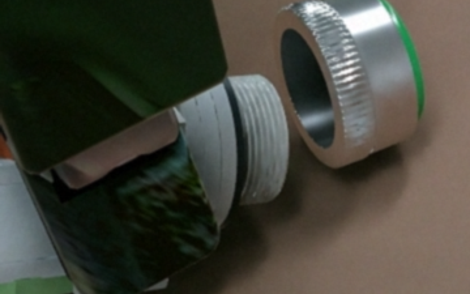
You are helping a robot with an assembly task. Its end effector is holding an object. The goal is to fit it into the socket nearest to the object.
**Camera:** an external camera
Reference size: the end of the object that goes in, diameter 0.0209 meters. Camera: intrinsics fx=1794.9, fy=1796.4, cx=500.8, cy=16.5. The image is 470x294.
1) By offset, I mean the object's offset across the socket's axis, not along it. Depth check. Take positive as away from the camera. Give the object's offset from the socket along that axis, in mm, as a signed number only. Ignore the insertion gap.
-4
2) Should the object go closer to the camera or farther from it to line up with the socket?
Farther
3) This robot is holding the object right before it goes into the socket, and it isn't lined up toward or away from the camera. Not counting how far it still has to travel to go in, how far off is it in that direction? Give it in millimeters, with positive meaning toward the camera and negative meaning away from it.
+4 mm
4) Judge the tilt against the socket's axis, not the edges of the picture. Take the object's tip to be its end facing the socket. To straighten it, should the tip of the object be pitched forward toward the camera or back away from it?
The tip should be pitched forward toward the camera.
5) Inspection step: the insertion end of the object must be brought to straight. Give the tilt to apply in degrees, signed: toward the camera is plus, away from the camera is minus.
8°
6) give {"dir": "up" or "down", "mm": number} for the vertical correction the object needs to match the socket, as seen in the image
{"dir": "up", "mm": 5}
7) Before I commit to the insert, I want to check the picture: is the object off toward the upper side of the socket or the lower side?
It's off toward the lower side in the picture.
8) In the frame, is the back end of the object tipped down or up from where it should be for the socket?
up
